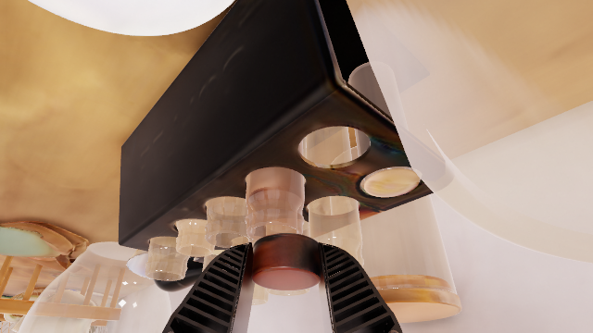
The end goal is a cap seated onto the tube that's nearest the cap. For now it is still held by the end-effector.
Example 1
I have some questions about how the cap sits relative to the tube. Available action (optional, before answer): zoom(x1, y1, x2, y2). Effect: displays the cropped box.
zoom(210, 173, 370, 333)
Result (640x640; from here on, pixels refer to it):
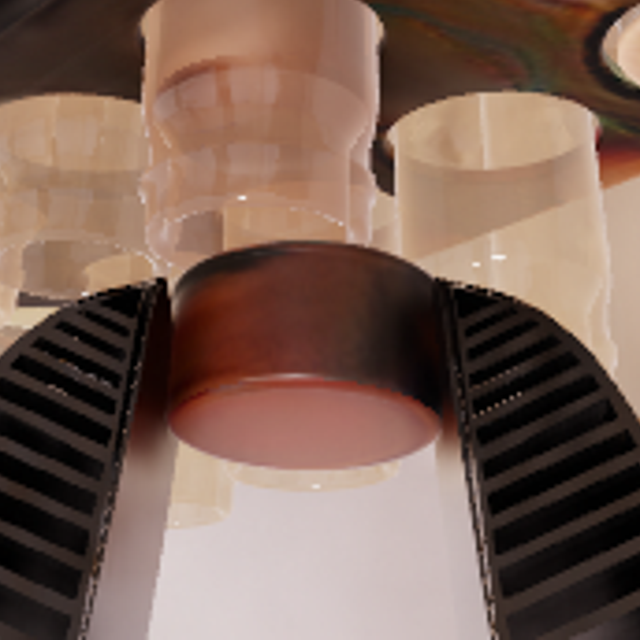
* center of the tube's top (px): [257, 246]
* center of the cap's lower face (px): [309, 299]
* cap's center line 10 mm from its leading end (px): [306, 385]
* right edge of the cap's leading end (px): [445, 303]
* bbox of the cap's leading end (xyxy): [172, 238, 445, 350]
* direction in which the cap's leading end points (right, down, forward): [0.01, -0.79, 0.61]
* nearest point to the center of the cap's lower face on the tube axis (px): [256, 294]

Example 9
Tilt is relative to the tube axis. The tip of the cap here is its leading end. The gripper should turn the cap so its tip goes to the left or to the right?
So the tip goes to the left.

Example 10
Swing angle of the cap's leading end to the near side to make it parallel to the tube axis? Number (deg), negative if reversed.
4.9

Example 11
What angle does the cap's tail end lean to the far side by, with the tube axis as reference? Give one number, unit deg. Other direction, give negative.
-4.9
